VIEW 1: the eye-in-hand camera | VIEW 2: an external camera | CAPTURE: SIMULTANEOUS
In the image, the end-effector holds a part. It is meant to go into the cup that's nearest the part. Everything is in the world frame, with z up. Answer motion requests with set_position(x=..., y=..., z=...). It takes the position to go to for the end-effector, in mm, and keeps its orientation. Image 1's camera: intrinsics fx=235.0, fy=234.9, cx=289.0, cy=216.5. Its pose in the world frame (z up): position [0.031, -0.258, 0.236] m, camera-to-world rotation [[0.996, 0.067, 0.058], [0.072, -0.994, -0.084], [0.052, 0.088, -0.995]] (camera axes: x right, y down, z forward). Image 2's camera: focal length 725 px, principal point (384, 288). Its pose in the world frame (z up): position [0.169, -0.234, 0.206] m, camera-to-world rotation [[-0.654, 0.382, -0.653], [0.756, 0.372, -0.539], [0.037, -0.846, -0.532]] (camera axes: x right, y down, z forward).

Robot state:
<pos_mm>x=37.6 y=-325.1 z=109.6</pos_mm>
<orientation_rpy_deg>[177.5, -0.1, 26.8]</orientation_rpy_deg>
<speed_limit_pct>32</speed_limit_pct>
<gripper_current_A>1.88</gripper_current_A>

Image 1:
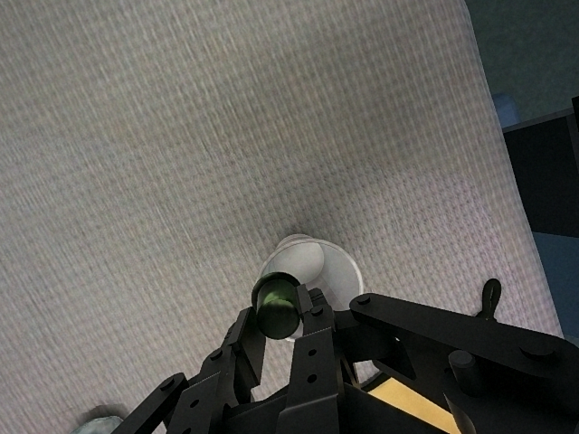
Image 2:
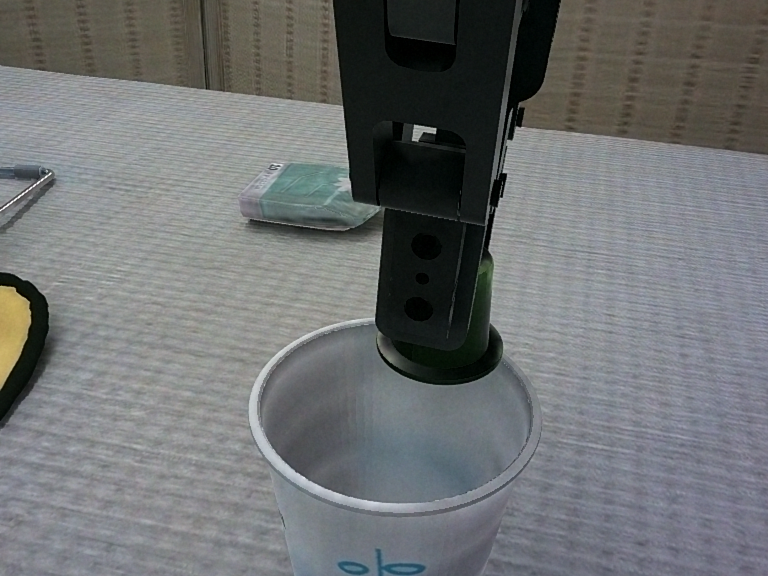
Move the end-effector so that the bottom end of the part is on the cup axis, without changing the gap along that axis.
set_position(x=58.8, y=-322.8, z=109.6)
